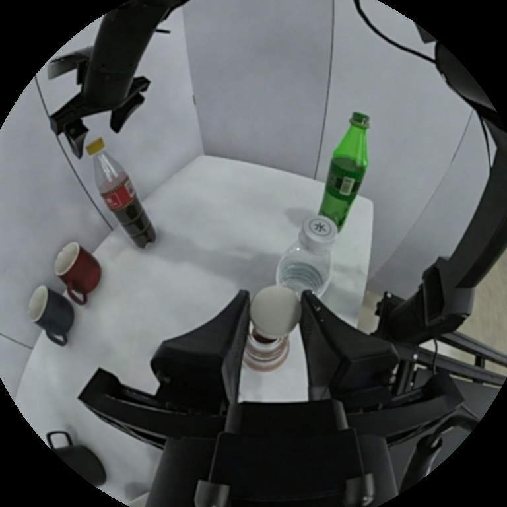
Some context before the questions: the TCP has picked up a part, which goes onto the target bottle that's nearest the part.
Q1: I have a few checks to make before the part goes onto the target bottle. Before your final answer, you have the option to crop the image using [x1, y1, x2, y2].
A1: [210, 260, 330, 380]
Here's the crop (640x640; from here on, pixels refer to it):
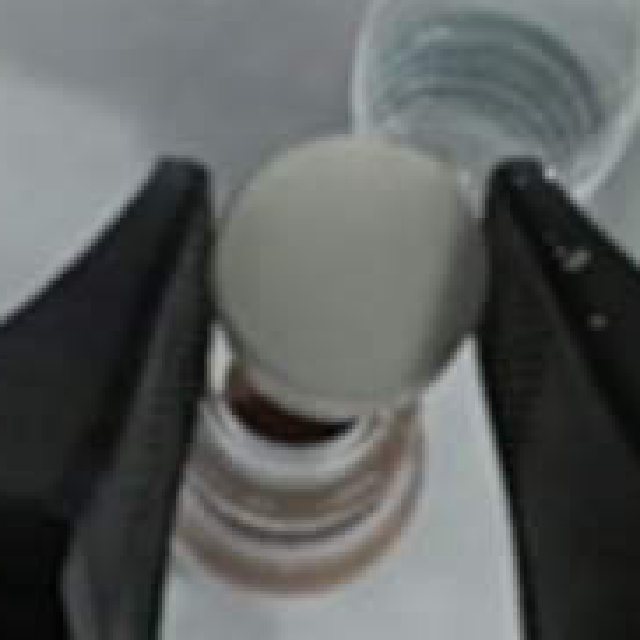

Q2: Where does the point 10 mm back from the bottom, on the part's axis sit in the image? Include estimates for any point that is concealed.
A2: (348, 273)

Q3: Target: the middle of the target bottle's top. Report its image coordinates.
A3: (299, 365)

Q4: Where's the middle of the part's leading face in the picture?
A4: (344, 294)

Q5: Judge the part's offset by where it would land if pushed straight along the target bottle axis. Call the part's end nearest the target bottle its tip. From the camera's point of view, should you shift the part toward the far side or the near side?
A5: The near side

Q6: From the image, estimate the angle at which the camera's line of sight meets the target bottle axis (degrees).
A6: 13

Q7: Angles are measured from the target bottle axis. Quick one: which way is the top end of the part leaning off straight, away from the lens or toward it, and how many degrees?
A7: Toward the lens, 3°

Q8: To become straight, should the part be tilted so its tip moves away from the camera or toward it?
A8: It should be tilted so its tip moves toward the camera.

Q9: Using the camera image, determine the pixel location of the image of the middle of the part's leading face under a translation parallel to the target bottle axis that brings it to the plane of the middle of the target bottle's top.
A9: (343, 299)

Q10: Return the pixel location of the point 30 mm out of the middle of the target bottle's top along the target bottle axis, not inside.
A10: (307, 295)
